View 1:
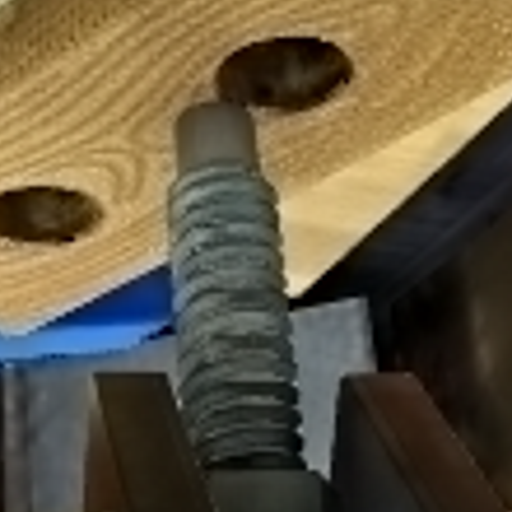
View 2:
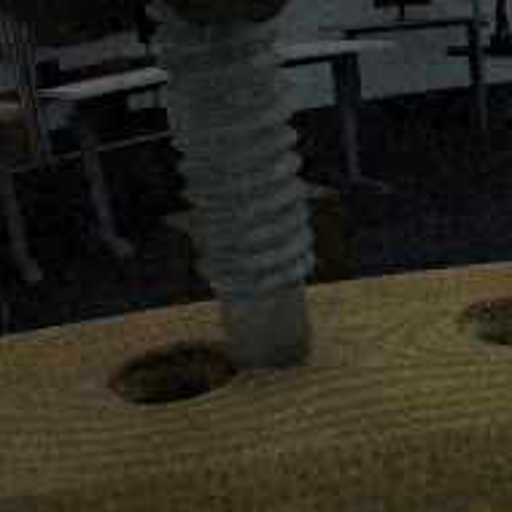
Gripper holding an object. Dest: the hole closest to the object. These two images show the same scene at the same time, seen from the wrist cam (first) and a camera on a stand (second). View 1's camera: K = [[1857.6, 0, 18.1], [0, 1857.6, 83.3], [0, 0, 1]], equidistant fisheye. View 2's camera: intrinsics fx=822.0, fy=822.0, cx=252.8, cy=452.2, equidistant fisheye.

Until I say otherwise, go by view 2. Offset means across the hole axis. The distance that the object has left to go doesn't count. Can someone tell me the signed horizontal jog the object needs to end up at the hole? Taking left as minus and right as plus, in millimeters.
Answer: -9.8 mm
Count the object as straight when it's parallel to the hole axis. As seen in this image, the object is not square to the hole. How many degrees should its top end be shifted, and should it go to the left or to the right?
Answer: 2 degrees, to the right
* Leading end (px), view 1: (213, 121)
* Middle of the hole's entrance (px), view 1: (283, 76)
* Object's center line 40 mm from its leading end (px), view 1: (246, 484)
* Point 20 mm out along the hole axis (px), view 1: (305, 255)
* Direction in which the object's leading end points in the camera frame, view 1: [-0.02, -0.81, 0.58]
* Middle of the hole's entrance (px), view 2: (174, 370)
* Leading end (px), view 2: (271, 350)
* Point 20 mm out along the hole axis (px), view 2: (136, 174)
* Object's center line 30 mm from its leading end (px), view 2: (218, 46)
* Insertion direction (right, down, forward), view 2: [0.14, 0.85, 0.50]
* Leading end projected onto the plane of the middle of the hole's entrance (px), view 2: (272, 354)
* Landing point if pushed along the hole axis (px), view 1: (213, 118)
